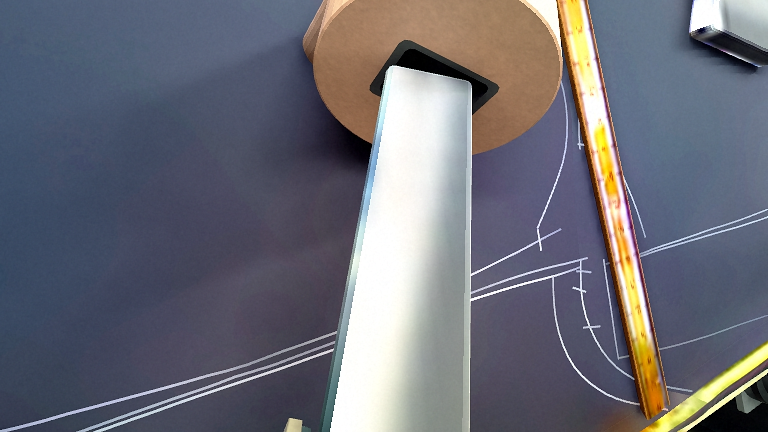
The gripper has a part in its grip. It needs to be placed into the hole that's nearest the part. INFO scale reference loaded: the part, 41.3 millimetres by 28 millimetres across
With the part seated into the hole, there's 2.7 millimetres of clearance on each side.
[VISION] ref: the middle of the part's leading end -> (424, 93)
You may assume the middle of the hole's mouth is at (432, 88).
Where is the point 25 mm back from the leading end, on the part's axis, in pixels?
(420, 128)
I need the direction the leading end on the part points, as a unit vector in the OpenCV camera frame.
[0.12, -0.81, 0.57]
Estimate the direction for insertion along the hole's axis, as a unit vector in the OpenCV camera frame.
[0.11, -0.88, 0.46]
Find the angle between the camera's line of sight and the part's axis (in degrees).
39.0
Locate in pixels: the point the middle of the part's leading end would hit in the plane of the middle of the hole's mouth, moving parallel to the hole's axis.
(425, 85)
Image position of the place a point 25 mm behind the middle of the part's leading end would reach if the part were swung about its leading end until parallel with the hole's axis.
(420, 133)
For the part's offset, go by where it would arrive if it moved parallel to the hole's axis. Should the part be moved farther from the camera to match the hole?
Yes
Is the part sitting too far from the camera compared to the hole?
No
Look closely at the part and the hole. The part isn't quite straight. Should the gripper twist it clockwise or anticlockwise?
clockwise
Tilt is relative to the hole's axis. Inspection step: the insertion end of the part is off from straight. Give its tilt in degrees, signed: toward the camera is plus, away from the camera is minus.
-7.7°
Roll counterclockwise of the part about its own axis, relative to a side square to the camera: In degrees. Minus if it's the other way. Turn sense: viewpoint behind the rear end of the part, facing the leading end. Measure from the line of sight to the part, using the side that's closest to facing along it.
-8.4
